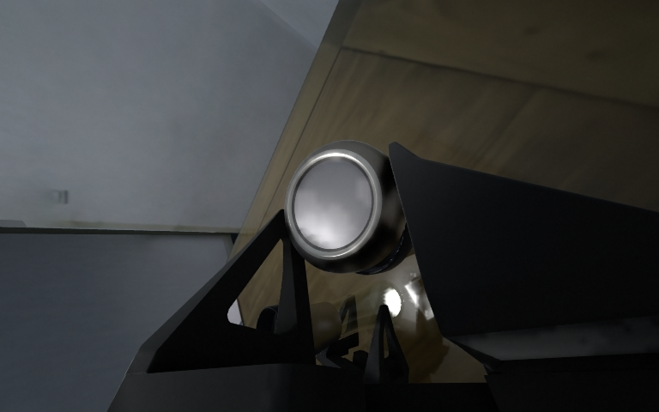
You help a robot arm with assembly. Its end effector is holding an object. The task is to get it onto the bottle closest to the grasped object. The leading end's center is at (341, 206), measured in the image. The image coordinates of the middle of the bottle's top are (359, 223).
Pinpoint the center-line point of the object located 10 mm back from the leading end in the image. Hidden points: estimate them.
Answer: (330, 203)
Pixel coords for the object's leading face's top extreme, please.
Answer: (349, 144)
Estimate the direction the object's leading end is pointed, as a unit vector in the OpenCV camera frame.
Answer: [0.52, 0.12, 0.84]
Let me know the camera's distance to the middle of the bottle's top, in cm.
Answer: 12.5 cm
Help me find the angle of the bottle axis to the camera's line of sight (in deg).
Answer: 38
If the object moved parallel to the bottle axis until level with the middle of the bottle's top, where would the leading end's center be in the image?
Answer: (369, 211)
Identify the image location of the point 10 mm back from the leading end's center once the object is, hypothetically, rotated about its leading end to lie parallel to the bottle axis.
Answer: (326, 203)
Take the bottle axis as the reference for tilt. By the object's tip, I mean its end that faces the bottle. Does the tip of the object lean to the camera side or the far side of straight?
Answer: It leans to the far side, by 15°.
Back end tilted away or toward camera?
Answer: toward
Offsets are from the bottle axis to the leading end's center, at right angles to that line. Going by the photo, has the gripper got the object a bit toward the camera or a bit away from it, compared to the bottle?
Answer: A bit toward the camera, 5.9 mm.
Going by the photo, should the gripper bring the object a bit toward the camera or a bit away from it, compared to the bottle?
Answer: A bit away from the camera, 5.9 mm.
